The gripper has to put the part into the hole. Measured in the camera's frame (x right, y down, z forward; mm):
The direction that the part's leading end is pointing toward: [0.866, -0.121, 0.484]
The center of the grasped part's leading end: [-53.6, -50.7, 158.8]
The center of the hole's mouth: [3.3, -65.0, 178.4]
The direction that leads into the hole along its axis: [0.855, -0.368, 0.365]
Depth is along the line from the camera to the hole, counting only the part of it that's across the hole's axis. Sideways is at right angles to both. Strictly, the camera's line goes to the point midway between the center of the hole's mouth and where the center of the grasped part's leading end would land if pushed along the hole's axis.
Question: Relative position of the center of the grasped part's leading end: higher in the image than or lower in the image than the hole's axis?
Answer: Higher
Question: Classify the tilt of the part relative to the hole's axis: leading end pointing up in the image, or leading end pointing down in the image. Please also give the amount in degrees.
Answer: 16 degrees down
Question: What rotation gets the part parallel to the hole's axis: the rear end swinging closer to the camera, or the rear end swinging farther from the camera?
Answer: Farther
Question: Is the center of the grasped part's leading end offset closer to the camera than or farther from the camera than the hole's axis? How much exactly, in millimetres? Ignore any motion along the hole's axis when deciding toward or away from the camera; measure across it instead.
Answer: 6.2 mm farther
